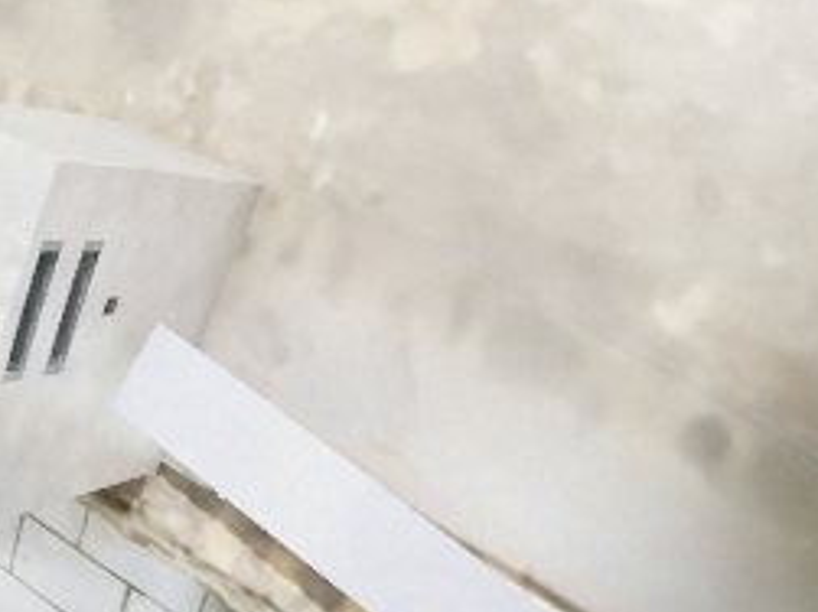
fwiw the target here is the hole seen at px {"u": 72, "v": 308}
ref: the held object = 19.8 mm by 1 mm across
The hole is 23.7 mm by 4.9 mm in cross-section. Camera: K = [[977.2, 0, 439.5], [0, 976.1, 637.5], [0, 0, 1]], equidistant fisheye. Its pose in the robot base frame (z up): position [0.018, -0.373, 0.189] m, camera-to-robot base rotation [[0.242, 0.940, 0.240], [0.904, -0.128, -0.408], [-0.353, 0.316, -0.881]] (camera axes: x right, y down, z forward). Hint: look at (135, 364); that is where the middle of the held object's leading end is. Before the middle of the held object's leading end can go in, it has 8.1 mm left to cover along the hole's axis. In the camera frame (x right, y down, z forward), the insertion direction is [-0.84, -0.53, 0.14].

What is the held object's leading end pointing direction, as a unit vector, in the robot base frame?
[-0.73, -0.69, -0.05]

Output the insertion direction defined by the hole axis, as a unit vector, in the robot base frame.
[-0.67, -0.75, 0.00]

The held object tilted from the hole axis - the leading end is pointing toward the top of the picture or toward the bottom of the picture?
Up

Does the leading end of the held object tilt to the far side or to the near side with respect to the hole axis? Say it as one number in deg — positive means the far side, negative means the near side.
1

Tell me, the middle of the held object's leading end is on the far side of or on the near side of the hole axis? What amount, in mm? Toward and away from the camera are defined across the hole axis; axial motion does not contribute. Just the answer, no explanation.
Far side, 17.4 mm

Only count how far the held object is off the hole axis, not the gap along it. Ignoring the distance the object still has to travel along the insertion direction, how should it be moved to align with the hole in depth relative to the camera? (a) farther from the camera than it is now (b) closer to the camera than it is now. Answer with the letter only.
b

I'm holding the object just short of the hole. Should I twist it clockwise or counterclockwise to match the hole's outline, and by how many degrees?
Counterclockwise, 12 degrees.

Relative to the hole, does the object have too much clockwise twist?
Yes.

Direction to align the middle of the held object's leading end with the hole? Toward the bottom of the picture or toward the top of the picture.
Up

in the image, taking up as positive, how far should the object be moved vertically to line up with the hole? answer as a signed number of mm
+3.4 mm

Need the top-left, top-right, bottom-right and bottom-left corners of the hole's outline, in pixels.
(83, 251), (100, 251), (63, 363), (47, 366)

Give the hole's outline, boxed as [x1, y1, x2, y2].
[47, 251, 100, 366]

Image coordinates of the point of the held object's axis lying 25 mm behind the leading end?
(221, 431)

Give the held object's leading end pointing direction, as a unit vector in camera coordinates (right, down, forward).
[-0.78, -0.61, 0.15]

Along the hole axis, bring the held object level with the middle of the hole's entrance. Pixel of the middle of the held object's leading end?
(106, 348)

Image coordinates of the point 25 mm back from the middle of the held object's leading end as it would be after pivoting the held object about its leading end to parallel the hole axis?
(229, 420)
